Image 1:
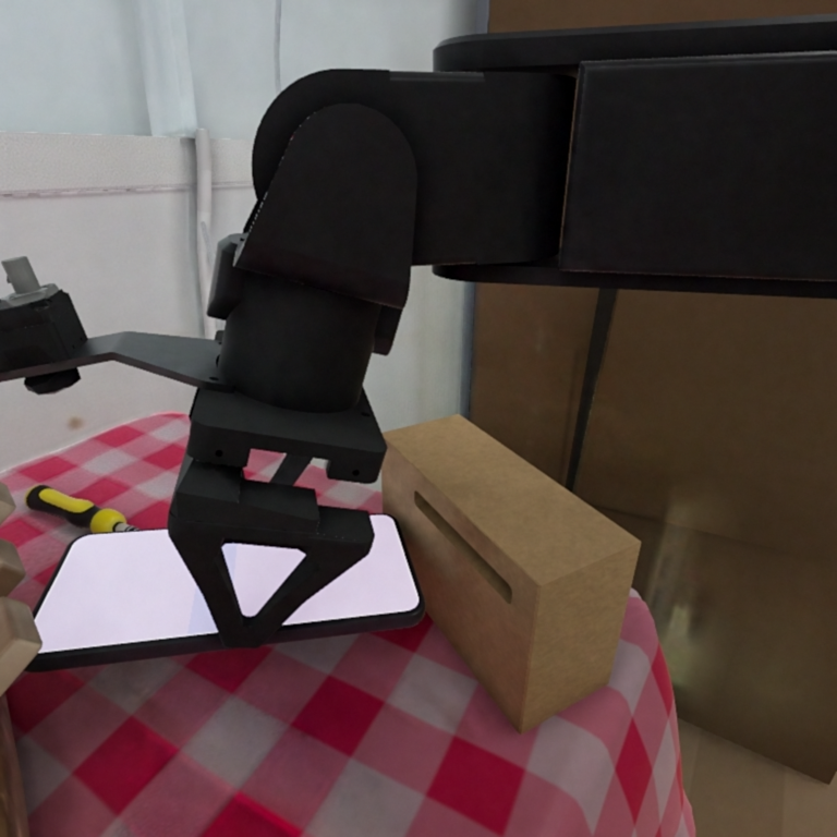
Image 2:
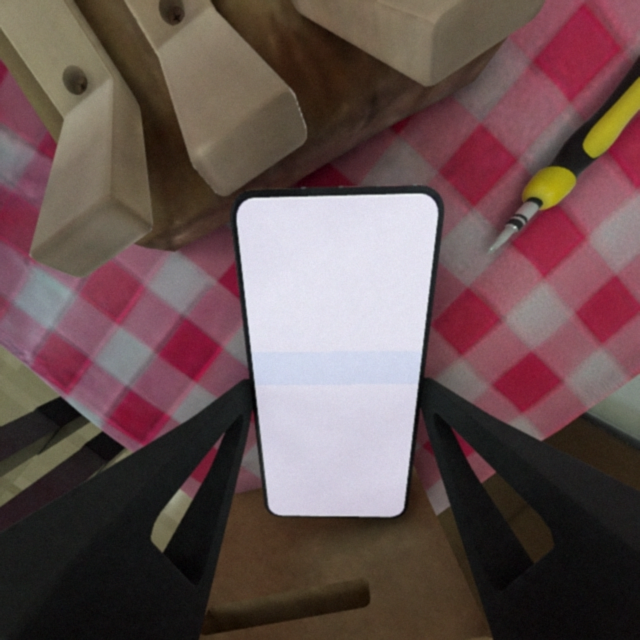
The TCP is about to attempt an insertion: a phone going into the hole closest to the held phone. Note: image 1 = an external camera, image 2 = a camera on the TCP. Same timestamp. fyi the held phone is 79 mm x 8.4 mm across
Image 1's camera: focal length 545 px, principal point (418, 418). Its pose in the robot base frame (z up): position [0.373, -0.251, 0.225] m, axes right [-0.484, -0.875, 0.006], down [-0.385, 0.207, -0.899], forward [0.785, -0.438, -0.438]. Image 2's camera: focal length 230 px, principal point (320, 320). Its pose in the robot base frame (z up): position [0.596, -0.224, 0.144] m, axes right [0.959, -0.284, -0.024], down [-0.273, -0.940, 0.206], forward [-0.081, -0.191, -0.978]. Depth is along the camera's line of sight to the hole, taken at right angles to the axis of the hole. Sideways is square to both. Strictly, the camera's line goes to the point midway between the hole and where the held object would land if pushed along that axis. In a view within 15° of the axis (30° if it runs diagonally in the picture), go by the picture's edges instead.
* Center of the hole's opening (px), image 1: (456, 540)
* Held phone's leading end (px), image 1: (410, 562)
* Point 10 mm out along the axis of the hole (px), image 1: (437, 547)
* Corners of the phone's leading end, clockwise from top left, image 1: (397, 515), (428, 605), (426, 618), (396, 527)
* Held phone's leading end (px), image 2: (335, 512)
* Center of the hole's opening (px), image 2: (284, 606)
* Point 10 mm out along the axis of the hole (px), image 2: (277, 590)
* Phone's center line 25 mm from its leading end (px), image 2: (335, 478)
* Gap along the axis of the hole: 8.6 mm
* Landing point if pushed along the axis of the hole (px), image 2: (339, 523)
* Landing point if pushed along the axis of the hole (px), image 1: (425, 556)
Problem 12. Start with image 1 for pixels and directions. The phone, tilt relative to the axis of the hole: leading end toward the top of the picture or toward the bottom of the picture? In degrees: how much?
Down, 14°
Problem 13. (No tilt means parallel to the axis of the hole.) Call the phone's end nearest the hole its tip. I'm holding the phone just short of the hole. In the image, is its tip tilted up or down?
Down
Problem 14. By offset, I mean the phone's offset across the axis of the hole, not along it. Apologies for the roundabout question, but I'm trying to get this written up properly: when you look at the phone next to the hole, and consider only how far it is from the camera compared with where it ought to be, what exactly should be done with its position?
Move it closer to the camera
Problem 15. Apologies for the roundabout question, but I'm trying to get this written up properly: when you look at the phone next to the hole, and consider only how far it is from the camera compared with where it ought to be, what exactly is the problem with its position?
It's too far from the camera
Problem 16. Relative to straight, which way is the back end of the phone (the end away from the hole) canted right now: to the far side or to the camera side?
Far side
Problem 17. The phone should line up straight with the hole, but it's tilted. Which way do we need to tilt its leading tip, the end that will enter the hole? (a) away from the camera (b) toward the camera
a
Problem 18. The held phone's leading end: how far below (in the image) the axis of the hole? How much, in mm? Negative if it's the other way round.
2.1
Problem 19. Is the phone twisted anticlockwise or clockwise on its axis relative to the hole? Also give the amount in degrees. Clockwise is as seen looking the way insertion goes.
Clockwise, 1°
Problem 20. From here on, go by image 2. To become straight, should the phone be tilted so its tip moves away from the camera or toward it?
It should be tilted so its tip moves toward the camera.
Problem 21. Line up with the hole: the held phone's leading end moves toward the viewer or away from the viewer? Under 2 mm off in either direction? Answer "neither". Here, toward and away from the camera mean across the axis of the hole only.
Toward
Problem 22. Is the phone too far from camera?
Yes
